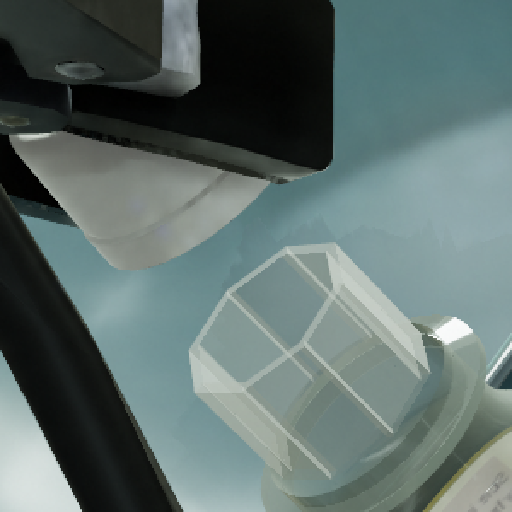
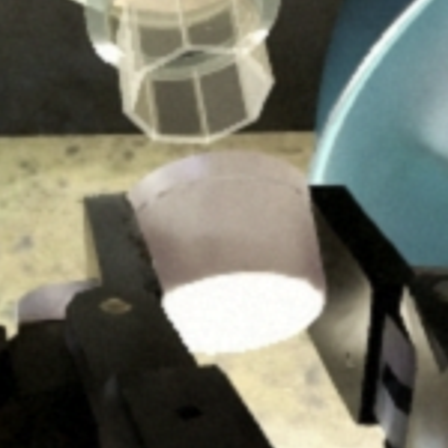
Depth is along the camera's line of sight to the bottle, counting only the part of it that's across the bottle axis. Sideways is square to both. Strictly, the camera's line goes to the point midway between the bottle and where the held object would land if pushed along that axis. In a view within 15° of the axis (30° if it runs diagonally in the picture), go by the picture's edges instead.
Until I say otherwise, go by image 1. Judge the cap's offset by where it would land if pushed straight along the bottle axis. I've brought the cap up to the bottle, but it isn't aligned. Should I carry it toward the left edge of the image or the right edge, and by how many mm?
The left edge, 6.0 mm
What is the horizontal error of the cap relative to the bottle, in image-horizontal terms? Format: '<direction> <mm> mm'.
right 6.0 mm
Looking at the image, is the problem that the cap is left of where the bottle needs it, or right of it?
It's right of it.
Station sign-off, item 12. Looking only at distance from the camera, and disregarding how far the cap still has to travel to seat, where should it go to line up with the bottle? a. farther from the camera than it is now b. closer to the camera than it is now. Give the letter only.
b
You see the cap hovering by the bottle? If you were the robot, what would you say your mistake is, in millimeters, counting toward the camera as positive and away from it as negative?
-6.3 mm
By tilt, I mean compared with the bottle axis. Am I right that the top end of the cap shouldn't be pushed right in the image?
Yes
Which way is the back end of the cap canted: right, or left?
It's canted right.
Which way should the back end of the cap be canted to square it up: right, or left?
It should be canted left.
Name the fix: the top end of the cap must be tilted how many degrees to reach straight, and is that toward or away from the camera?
3 degrees toward the camera
